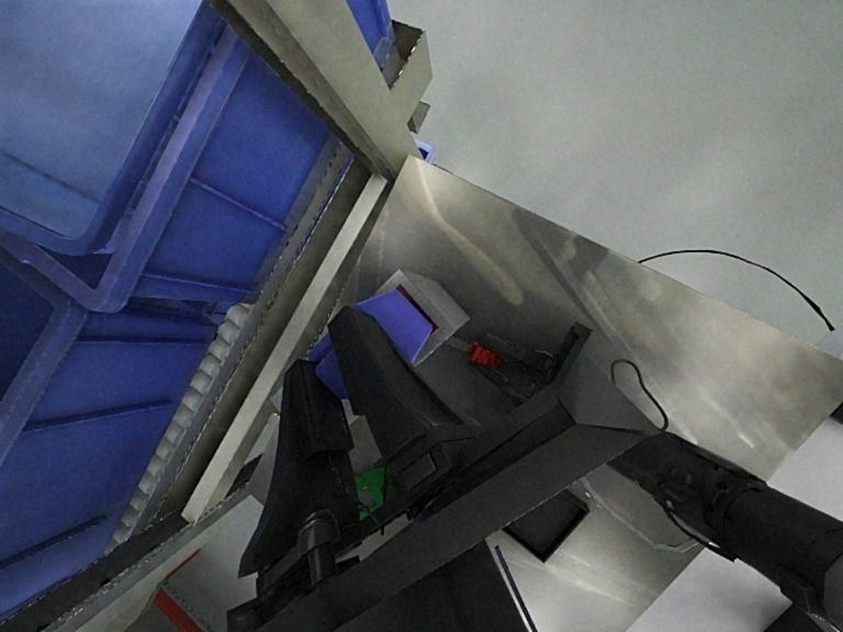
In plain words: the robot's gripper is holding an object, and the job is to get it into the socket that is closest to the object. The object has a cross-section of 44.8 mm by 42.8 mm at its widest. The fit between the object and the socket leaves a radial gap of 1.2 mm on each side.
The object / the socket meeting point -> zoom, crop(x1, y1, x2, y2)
crop(290, 200, 500, 410)
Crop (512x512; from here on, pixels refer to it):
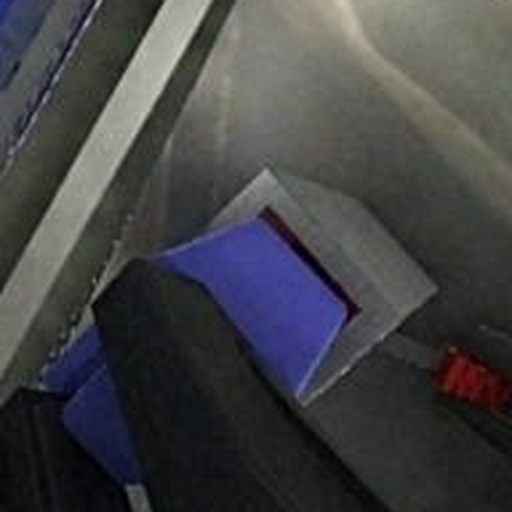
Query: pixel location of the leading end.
(255, 309)
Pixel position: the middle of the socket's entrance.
(262, 306)
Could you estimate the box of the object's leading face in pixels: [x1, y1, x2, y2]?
[164, 211, 352, 401]
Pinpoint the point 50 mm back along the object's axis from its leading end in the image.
(195, 361)
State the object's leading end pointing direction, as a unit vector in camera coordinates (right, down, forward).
[0.20, -0.21, 0.96]
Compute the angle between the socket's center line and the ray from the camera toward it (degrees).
20°
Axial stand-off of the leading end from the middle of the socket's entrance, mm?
Unclear from this far: about 0 to 22 mm. A closer look would settle it.
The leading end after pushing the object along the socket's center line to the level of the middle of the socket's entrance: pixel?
(262, 307)
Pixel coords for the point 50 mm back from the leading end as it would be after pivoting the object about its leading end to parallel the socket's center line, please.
(185, 328)
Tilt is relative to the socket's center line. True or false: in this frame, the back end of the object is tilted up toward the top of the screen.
False
